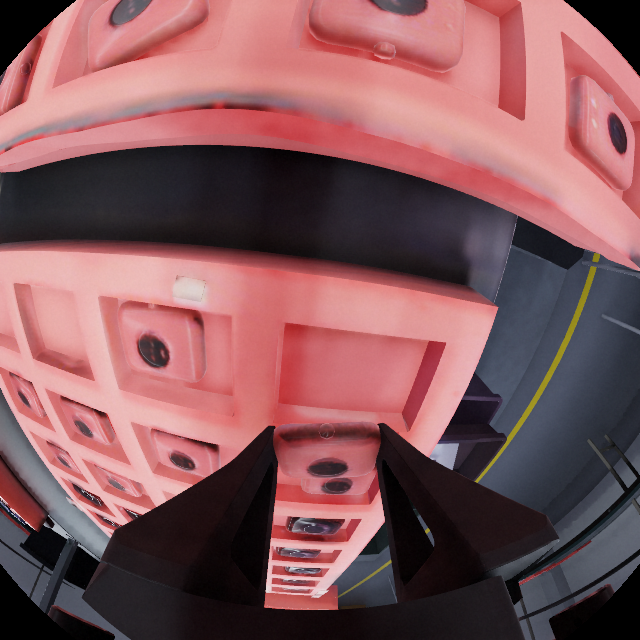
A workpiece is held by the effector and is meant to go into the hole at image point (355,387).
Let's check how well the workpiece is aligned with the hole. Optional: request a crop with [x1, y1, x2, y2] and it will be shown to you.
[170, 210, 500, 540]
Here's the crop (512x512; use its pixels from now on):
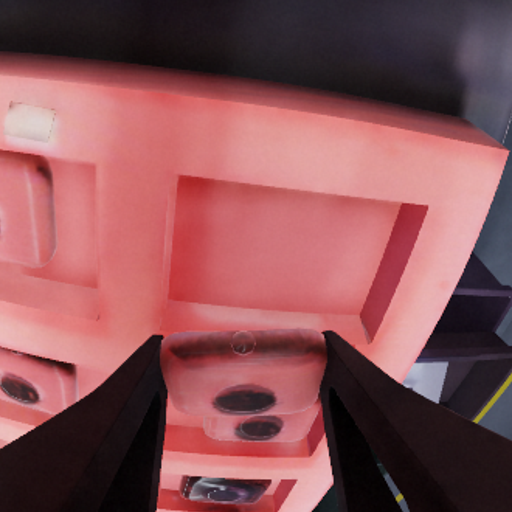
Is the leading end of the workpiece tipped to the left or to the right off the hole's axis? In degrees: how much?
1° right
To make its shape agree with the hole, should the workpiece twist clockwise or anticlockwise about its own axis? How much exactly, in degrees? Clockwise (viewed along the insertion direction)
10° clockwise
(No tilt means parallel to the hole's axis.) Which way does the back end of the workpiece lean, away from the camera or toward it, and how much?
Away from the camera, 9 degrees.
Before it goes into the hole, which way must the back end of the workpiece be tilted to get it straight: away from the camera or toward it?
The back end must be tilted 9° toward the camera.
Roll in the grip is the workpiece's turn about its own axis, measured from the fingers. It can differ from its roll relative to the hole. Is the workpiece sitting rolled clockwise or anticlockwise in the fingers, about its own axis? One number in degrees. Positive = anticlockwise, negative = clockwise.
1
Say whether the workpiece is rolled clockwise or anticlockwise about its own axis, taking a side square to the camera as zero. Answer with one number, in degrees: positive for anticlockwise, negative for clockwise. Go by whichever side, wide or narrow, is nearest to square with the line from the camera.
0
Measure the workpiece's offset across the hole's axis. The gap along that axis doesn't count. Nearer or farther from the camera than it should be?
farther
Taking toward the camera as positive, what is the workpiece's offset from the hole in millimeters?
-23.4 mm
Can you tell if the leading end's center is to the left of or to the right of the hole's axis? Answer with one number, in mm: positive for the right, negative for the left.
-13.6
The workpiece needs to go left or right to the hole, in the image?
Right
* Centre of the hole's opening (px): [287, 275]
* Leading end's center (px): [243, 364]
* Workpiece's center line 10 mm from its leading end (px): [244, 397]
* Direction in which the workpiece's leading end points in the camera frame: [-0.01, -0.54, 0.84]
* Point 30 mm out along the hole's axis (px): [304, 368]
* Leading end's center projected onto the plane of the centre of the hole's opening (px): [242, 344]
